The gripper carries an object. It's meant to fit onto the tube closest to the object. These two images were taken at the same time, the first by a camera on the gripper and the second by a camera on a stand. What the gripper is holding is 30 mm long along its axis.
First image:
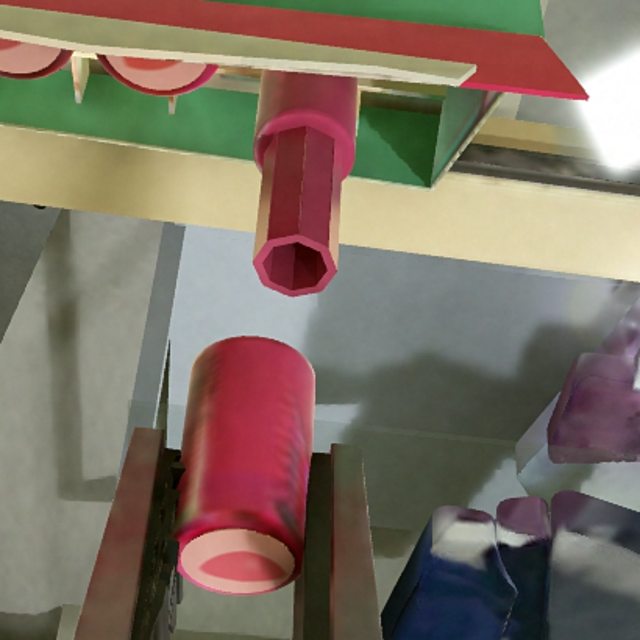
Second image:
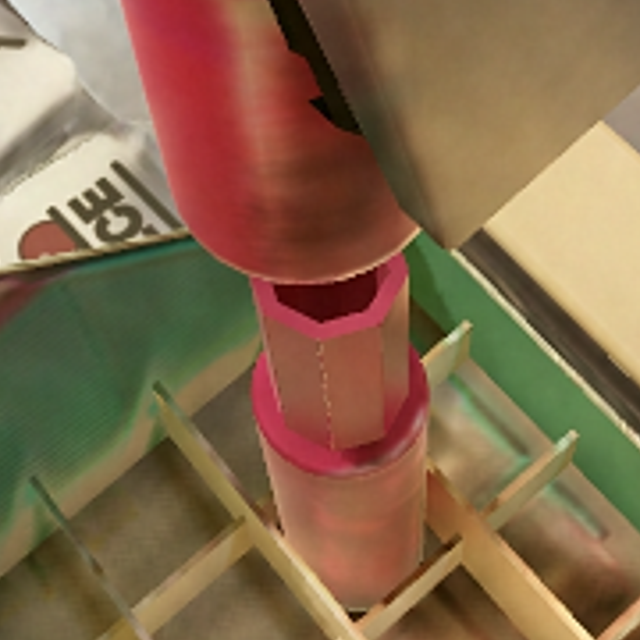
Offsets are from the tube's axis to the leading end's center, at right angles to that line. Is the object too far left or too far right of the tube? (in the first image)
left

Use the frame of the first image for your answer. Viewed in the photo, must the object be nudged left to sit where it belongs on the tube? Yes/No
No

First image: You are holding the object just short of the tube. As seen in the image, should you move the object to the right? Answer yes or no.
Yes

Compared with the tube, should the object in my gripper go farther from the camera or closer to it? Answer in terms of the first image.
It should go farther from the camera.
